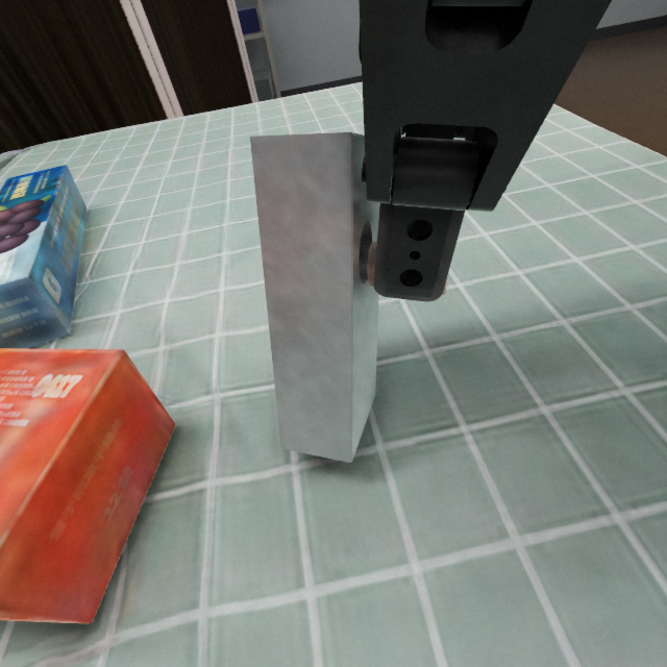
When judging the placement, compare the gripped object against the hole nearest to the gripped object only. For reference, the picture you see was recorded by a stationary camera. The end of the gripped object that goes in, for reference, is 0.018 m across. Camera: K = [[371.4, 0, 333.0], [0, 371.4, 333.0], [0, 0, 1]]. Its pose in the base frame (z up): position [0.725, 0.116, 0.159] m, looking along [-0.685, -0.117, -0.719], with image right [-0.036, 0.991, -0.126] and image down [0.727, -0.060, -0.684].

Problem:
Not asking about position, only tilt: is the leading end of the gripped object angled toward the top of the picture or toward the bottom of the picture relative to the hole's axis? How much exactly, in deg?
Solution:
Down, 1°
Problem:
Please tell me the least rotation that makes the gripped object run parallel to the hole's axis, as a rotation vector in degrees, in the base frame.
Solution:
[-1, 0, 0]
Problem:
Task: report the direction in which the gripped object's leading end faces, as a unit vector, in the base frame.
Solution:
[-0.22, -0.97, -0.02]
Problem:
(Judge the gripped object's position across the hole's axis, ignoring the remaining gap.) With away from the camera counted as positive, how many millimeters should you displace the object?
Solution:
-6.7 mm
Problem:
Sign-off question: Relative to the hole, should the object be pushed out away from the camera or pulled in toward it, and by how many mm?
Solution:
In toward the camera, 6.7 mm
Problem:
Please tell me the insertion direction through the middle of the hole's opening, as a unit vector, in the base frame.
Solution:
[-0.23, -0.97, 0.00]
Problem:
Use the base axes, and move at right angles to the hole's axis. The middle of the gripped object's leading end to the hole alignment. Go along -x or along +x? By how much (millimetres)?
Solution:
+x, 3.2 mm
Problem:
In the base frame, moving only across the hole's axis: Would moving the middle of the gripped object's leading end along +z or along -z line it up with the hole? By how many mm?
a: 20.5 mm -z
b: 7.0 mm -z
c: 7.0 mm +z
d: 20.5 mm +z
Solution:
c
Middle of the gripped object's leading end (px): [371, 264]
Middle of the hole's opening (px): [365, 253]
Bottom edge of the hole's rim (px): [363, 284]
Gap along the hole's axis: 0.9 mm
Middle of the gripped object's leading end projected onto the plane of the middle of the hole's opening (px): [368, 263]
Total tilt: 1°
